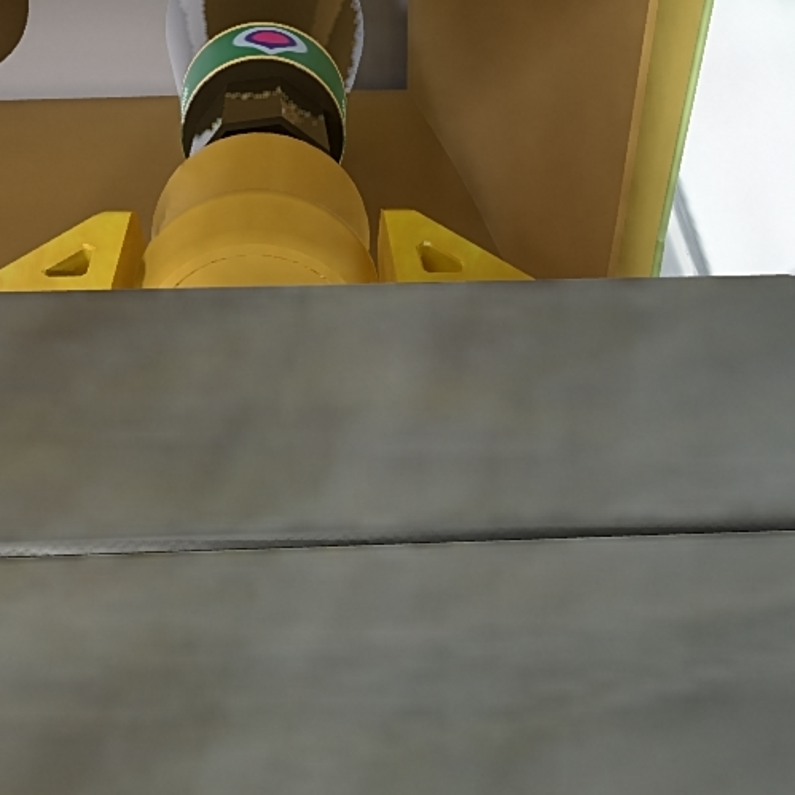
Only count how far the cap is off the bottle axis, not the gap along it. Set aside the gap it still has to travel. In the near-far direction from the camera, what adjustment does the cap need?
Move it farther from the camera.
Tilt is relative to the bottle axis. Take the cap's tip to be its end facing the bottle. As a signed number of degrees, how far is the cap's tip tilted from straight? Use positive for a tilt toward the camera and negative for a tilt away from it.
+3°
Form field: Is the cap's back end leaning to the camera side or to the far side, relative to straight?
The back end leans 3° to the far side.
